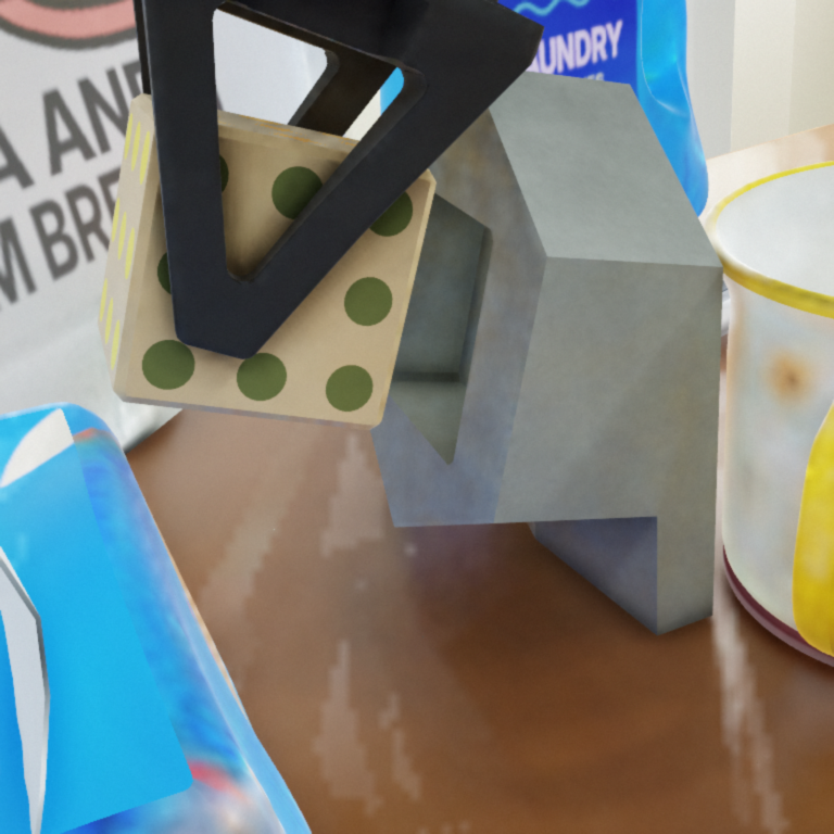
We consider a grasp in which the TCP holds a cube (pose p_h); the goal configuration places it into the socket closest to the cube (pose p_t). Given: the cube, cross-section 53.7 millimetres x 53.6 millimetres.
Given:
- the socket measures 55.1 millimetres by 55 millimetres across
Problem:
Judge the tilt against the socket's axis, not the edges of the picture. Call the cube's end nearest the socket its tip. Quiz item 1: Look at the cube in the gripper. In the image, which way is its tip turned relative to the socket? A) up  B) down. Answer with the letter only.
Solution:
B
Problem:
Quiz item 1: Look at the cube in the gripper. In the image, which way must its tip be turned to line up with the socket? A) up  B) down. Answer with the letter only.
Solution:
A
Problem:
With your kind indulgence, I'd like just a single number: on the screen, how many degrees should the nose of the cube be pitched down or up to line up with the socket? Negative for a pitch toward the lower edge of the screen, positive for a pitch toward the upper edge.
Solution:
+7°
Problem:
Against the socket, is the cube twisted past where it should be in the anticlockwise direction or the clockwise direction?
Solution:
anticlockwise
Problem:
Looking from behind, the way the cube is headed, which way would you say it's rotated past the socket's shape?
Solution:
Counterclockwise.
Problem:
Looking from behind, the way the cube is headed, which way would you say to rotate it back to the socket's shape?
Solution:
Clockwise.
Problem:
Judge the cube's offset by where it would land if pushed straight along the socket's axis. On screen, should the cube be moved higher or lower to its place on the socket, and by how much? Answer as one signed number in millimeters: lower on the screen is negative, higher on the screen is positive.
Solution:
-8 mm
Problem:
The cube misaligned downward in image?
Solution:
No
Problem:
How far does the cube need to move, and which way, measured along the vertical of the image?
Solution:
8 mm toward the bottom
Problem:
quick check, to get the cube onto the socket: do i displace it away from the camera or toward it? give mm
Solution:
away from the camera, 15 mm
